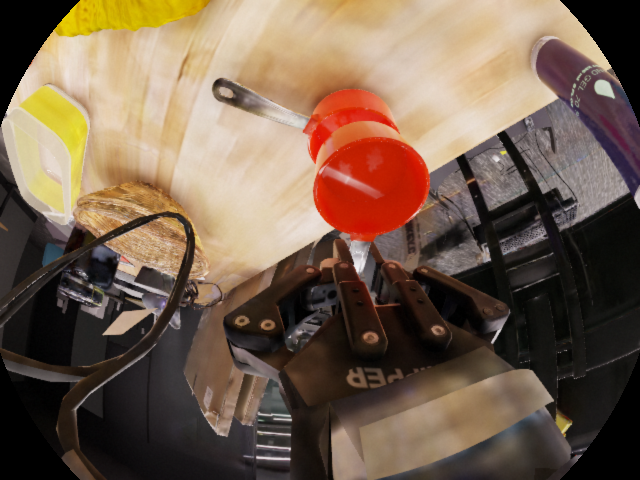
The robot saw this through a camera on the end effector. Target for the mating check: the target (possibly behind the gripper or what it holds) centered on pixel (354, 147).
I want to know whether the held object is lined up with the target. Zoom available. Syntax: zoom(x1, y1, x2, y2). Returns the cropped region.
zoom(210, 50, 450, 290)
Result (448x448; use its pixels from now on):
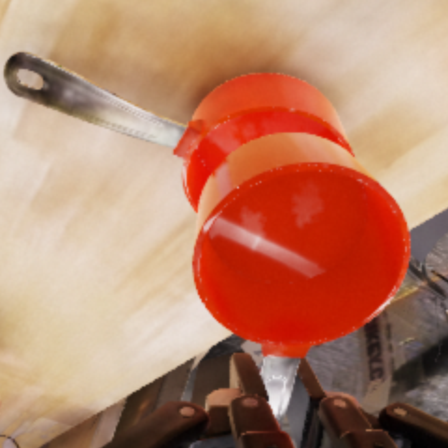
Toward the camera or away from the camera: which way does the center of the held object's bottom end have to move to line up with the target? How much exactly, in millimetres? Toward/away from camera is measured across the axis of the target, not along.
14 mm away
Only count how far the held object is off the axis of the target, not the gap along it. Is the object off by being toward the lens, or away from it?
Toward the lens, 14 mm.
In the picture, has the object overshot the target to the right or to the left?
It has overshot to the right.
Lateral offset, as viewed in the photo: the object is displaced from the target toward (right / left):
Right
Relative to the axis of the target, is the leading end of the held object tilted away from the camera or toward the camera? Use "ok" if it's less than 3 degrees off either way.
Away
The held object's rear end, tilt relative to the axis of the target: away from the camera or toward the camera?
Toward
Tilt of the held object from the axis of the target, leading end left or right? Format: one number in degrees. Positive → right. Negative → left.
-6
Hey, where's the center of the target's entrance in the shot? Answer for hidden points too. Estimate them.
(270, 182)
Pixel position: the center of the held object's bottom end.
(287, 214)
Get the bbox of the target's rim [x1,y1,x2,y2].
[186, 111, 351, 239]
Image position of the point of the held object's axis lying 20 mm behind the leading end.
(298, 245)
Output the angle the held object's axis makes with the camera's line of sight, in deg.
29
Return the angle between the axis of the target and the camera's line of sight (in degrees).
39
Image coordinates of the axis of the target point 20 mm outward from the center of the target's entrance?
(273, 215)
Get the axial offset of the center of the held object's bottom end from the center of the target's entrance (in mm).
35
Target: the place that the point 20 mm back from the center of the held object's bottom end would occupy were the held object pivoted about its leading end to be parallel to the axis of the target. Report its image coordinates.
(292, 259)
